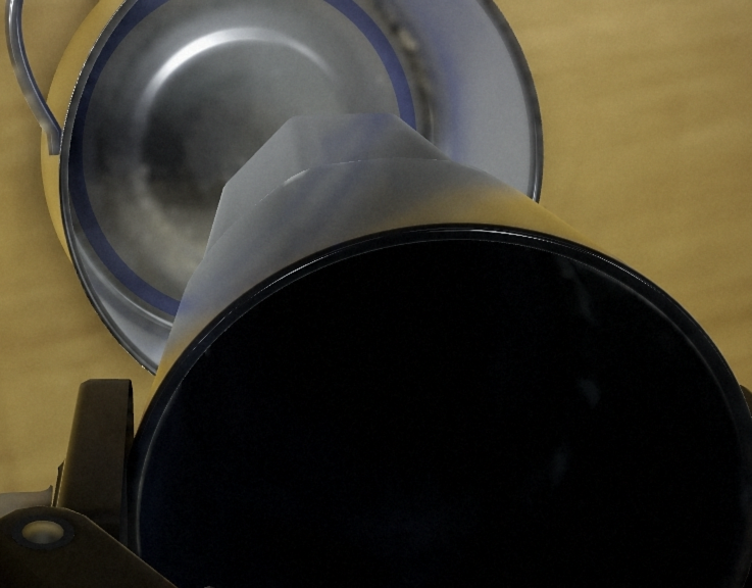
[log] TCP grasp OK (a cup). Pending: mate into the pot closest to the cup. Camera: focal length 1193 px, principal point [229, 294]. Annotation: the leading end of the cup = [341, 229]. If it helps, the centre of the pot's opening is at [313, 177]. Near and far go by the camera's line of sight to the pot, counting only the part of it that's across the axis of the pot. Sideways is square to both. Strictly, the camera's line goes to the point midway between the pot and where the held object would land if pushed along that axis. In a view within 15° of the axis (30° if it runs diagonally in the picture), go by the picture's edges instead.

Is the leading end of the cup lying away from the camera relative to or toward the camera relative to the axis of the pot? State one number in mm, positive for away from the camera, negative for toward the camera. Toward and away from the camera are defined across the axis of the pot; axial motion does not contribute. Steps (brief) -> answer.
Leading end at [341, 229], pot at [313, 177]
Gap along the axis ≈ 11.2 mm
Pushed straight in, it lands at [324, 221]
Its miss has a component of 27.8 px away from the camera
Scale that way ≈ 4.07 px/mm
Offset = 27.8 / 4.07 = 6.8 mm
Answer: 6.8
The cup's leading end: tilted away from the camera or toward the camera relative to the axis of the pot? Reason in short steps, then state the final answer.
Leading end at [341, 229]
50 mm back along its center line: [366, 307]
If it were straight, that would be at [437, 276]
The difference has a component of 46.6 px toward the camera
At about 4.95 px/mm, that's 46.6 / 4.95 = 9.4 mm
Its rear end leans asin(9.4 / 50) = 11° that way, so its leading end points away from the camera
Answer: away
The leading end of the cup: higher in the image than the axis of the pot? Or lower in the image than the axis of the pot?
lower
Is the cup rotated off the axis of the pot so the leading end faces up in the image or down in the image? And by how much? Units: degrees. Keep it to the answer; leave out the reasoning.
12° up
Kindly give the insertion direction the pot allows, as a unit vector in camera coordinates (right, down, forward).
[-0.26, -0.22, 0.94]
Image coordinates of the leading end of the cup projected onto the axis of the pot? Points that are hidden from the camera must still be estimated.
[330, 184]
